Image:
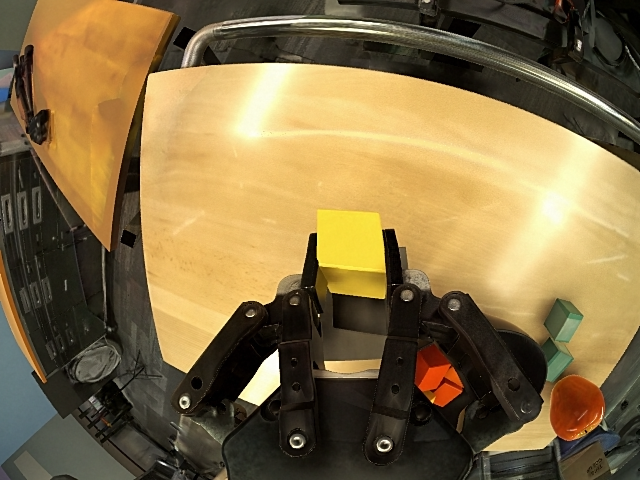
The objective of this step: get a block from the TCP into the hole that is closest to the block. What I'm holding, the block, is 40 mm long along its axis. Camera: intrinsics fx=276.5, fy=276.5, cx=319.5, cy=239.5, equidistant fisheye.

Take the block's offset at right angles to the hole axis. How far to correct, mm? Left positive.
-2.4 mm

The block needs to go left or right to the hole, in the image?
Right

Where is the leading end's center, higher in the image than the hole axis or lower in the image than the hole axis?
Higher

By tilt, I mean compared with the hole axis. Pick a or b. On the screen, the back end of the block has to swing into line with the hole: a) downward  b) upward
a

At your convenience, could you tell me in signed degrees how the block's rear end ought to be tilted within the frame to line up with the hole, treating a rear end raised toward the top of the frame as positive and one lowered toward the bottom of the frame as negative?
-6°

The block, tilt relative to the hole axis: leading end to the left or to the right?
Right

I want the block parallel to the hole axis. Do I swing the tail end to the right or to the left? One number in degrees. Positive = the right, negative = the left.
7

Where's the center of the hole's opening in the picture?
(360, 303)

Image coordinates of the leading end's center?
(355, 270)

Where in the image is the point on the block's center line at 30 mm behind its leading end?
(351, 247)

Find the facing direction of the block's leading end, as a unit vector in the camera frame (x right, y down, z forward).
[0.19, 0.49, 0.85]

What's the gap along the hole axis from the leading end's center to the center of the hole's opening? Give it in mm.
Can't tell exactly from nearly end-on: probably 0 to 15 mm. A side view would help.

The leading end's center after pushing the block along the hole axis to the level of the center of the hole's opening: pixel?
(355, 273)

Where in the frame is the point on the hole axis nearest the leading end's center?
(361, 301)

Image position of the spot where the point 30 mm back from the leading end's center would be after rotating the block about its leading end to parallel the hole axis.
(358, 251)
